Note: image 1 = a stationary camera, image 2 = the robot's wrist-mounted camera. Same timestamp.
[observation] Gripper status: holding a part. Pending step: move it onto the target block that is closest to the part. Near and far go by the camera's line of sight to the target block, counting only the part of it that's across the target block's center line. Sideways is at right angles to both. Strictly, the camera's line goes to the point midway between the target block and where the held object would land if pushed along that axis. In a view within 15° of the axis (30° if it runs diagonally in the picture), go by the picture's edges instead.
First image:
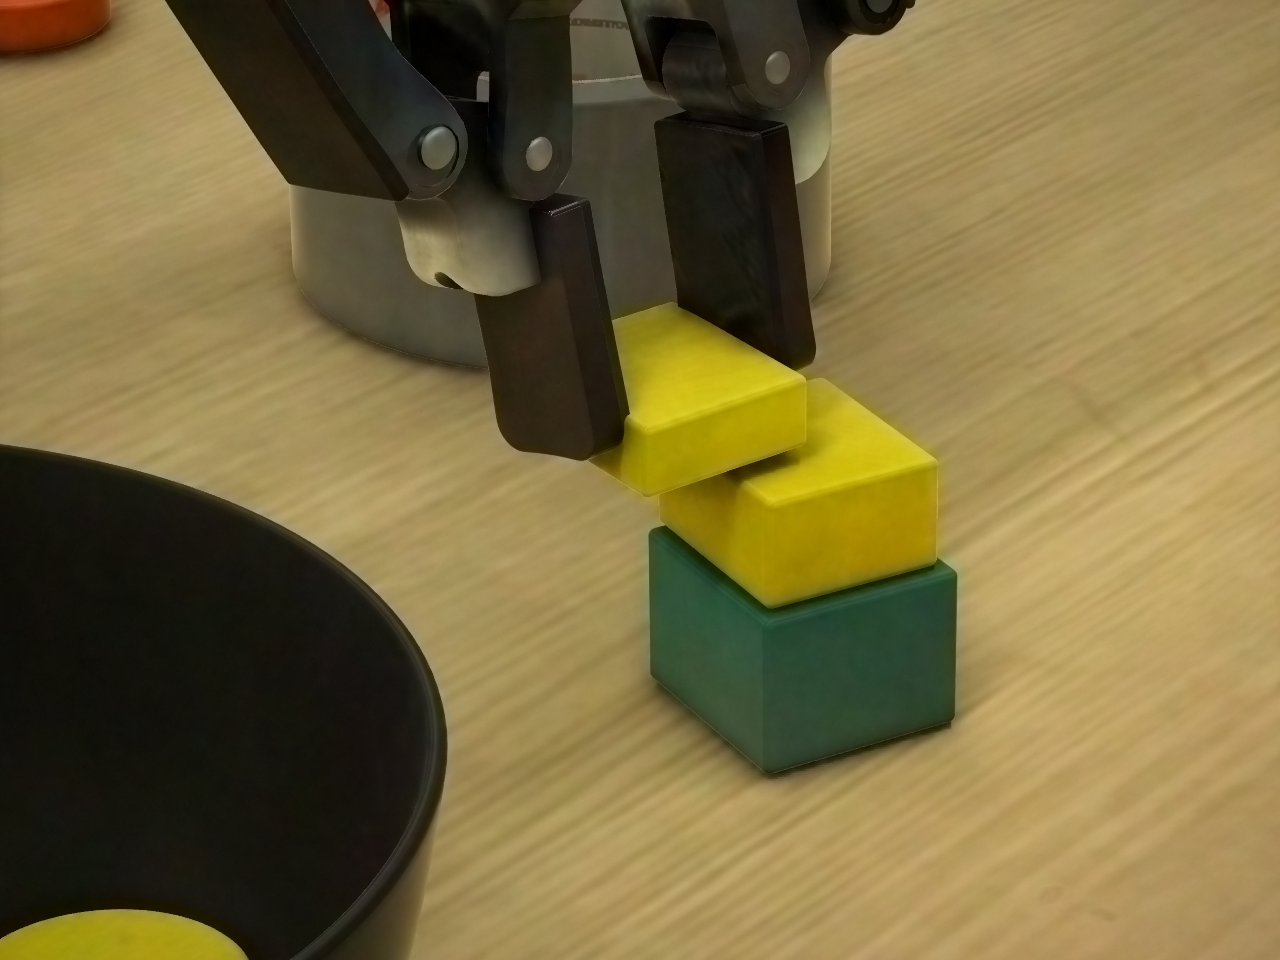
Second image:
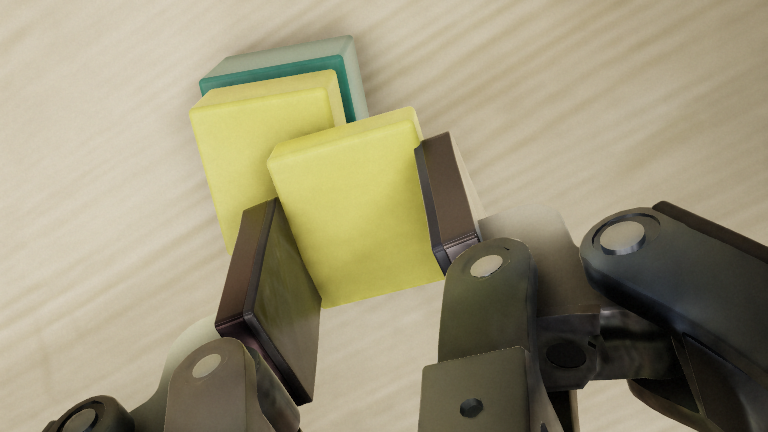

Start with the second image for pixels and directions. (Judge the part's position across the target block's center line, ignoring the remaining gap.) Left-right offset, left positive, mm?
-19.0 mm
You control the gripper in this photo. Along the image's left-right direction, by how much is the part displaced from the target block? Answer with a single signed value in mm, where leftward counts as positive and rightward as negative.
-19.0 mm
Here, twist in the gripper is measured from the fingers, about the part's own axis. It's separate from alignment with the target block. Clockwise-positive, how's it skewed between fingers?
+5.8°
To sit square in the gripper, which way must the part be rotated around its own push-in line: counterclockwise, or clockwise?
It must be rotated counterclockwise, by 5.8 degrees.
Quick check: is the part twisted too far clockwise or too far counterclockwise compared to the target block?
counterclockwise
